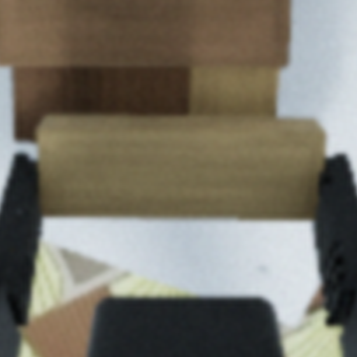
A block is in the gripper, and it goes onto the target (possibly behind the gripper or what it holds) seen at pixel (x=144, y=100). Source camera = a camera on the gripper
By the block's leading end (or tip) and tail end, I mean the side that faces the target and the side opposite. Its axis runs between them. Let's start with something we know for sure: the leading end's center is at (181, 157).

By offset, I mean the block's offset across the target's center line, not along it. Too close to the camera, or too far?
Too far.
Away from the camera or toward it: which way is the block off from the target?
away
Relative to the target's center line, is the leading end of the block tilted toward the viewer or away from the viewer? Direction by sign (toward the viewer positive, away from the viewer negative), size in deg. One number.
0
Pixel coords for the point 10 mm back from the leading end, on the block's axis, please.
(181, 172)
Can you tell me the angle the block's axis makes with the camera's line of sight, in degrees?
19 degrees
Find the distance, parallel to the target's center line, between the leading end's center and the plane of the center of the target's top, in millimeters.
Unclear when looking along the axis: probably 0 to 8 mm. A look from the side would settle it.
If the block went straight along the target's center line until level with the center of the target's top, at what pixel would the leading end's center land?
(180, 154)
